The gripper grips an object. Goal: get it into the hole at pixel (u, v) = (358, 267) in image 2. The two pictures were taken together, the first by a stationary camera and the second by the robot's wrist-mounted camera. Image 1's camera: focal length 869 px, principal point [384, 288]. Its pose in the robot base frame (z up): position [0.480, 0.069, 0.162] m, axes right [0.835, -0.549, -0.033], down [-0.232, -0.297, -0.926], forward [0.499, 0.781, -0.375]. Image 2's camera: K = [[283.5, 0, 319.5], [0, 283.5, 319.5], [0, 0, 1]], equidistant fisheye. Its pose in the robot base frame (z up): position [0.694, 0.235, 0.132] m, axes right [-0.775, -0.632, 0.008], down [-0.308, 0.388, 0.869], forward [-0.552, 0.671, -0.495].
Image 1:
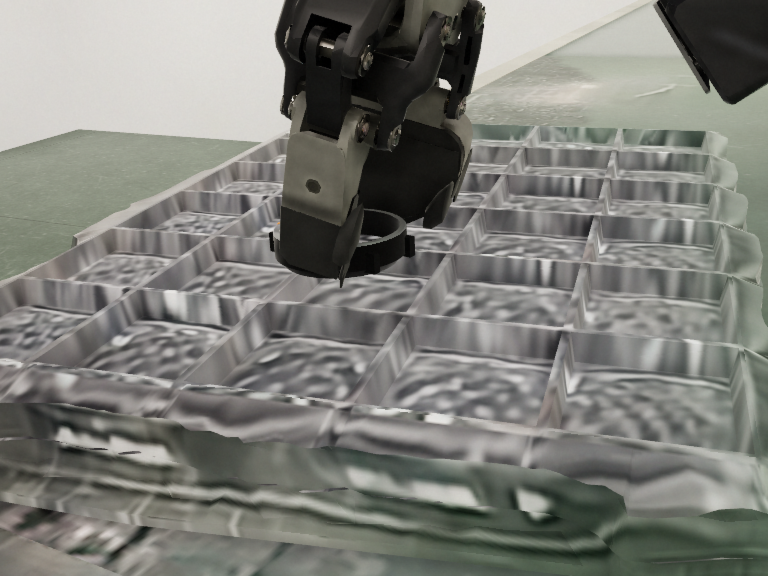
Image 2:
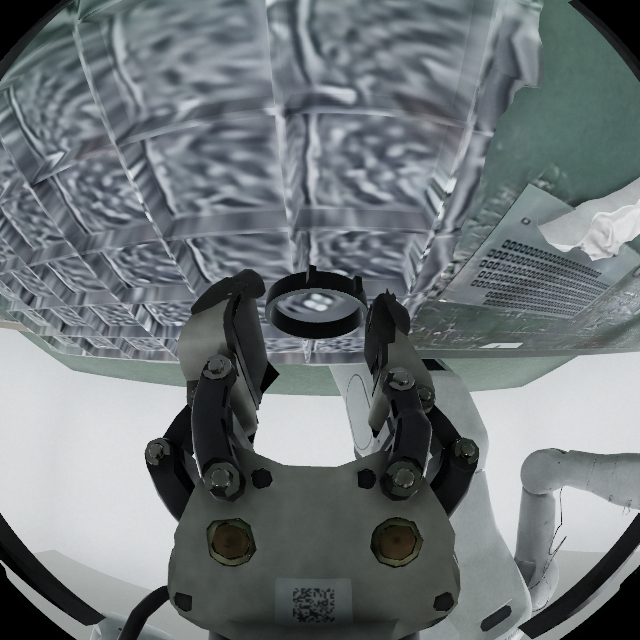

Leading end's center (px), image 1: [341, 258]
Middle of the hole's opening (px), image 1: [301, 346]
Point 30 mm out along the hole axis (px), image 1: [295, 265]
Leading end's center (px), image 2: [316, 297]
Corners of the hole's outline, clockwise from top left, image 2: [294, 231], [429, 234], [404, 296], [301, 296]
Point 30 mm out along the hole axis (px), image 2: [363, 314]
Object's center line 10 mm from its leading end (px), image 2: [316, 315]
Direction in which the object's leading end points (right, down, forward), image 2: [0.01, -0.88, 0.48]
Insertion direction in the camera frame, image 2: [-0.01, -0.87, 0.50]
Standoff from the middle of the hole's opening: 24.7 mm
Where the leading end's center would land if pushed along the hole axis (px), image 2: [316, 258]
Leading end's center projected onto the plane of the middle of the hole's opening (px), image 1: [345, 321]

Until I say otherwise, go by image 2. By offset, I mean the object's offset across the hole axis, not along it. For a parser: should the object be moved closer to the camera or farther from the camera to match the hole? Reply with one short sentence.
It should be moved farther from the camera.

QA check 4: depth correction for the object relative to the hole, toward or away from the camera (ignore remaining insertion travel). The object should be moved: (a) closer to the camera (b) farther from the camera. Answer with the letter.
b

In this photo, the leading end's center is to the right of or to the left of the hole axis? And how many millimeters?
22.3 mm left

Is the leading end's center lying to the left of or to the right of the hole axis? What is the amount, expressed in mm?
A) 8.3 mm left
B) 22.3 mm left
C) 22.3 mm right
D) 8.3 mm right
B

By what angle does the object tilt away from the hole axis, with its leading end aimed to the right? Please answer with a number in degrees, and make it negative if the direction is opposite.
1

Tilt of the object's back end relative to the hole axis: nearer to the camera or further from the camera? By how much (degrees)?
1° further

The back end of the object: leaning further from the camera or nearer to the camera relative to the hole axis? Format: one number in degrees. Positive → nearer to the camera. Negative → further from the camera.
-1

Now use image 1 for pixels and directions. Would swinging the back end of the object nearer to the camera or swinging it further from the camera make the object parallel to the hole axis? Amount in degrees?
1° nearer

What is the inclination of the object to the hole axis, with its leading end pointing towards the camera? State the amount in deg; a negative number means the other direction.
1

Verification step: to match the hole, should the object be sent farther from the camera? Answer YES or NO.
NO

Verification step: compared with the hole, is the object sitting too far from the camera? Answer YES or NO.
YES
